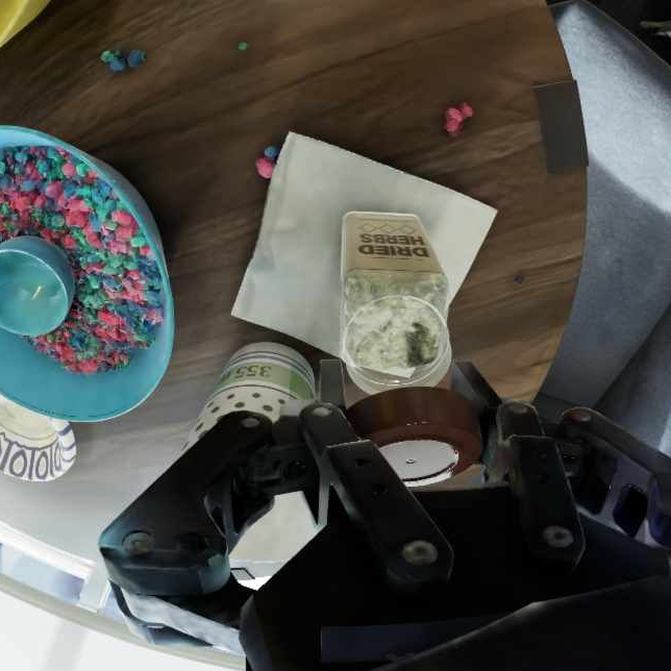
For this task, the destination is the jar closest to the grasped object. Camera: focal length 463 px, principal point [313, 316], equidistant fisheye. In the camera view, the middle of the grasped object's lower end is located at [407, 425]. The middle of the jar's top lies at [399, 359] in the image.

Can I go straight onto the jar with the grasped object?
No. Tilt the grasped object's back end 15° towards the camera, pivoting on its leading end. Shift the grasped object 6.9 mm towards the camera. Then push it straight on.

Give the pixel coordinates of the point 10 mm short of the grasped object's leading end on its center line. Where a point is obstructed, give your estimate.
[410, 453]

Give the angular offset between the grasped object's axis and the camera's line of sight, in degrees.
60°

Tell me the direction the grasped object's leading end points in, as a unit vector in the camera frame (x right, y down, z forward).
[0.02, -0.72, 0.69]

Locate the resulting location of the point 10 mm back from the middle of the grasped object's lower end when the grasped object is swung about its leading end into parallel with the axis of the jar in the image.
[410, 448]

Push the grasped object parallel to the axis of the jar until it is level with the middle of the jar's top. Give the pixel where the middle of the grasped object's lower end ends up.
[400, 374]

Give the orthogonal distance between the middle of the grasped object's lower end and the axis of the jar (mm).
6.9 mm
